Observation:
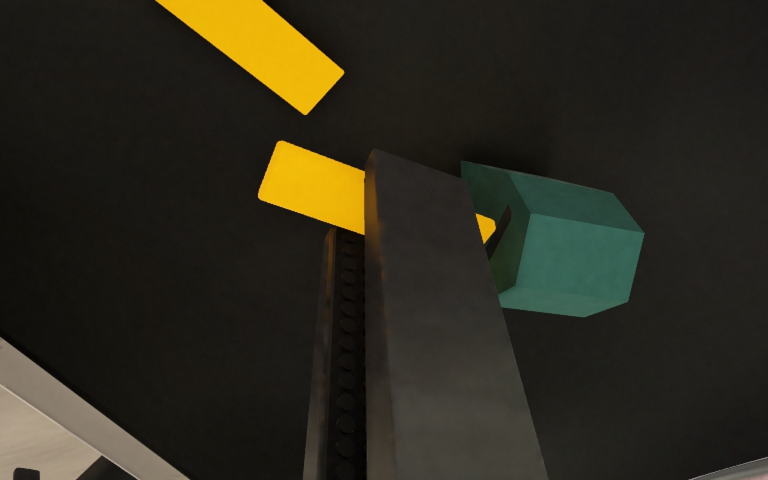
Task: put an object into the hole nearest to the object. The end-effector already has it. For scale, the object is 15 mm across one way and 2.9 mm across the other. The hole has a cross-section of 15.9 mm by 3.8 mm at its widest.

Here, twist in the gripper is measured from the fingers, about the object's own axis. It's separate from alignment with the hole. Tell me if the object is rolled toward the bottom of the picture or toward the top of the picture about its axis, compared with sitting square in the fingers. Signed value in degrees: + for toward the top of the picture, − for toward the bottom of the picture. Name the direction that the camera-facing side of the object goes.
+2

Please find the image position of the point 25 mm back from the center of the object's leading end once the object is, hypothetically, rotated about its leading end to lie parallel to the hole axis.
(376, 231)

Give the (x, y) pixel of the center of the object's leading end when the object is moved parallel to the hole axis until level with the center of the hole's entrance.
(493, 249)

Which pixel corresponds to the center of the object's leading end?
(479, 247)

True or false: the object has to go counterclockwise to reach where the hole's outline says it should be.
True.

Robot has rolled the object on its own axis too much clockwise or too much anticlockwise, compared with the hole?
clockwise

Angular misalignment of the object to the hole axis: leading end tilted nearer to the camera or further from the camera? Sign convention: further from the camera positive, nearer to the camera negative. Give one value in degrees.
+1

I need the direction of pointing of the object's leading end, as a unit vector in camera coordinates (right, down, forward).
[0.91, 0.31, 0.28]

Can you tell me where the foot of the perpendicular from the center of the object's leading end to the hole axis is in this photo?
(481, 237)

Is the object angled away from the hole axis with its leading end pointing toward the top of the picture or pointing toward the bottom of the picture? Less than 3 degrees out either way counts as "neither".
Down

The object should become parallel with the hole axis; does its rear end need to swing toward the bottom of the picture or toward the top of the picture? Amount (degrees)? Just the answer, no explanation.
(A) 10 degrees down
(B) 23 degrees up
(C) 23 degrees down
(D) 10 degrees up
A

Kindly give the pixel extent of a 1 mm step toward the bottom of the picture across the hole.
4.3

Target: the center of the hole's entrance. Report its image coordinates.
(495, 239)

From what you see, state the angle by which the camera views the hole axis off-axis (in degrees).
63

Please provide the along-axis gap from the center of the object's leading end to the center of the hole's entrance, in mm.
3.5
